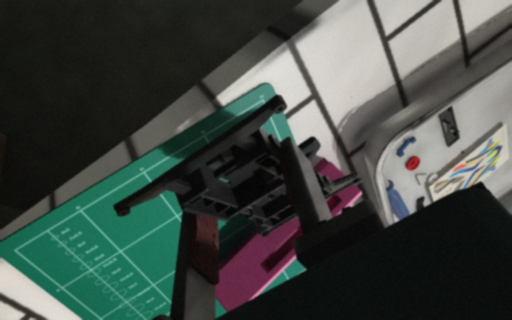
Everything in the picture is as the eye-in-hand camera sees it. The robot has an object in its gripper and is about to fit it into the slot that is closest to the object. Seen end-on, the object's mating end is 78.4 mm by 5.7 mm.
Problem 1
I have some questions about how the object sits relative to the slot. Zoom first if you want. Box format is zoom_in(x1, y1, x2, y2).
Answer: zoom_in(210, 40, 490, 320)
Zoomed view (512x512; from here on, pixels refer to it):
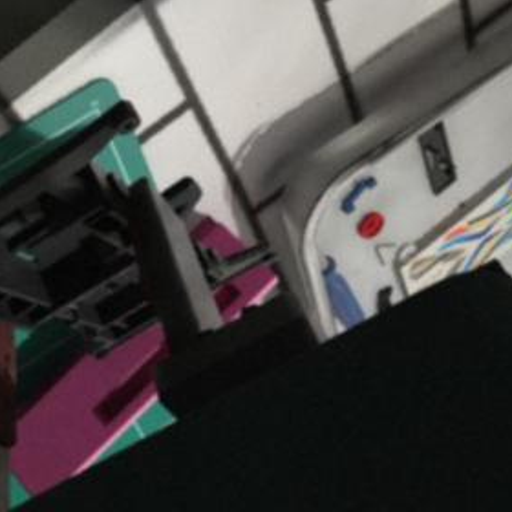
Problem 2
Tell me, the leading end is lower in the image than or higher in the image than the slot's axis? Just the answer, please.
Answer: Higher
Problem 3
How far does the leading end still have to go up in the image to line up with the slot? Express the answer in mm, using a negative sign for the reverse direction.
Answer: -16.8
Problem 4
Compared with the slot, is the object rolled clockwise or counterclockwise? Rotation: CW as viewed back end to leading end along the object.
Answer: Clockwise
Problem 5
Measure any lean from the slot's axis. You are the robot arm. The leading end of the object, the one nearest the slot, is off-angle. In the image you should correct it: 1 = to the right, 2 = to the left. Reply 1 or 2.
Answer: 2
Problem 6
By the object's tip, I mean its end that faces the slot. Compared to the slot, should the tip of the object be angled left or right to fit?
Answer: Left.
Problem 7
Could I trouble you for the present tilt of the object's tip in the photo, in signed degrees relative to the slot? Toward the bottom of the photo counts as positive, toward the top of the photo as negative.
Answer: +5°
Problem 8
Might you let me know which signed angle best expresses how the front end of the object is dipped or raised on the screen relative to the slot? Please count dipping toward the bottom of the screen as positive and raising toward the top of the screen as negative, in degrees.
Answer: +5°
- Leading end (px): (183, 305)
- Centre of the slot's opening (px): (165, 352)
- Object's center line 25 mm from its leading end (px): (160, 294)
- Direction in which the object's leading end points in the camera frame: [0.43, 0.25, 0.87]
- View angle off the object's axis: 20 deg
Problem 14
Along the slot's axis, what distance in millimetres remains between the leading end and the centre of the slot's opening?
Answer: Can't tell exactly from nearly end-on: probably 22 to 56 mm. A side view would help.
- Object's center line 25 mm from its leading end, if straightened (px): (172, 300)
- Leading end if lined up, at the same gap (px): (144, 351)
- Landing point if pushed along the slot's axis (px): (199, 312)
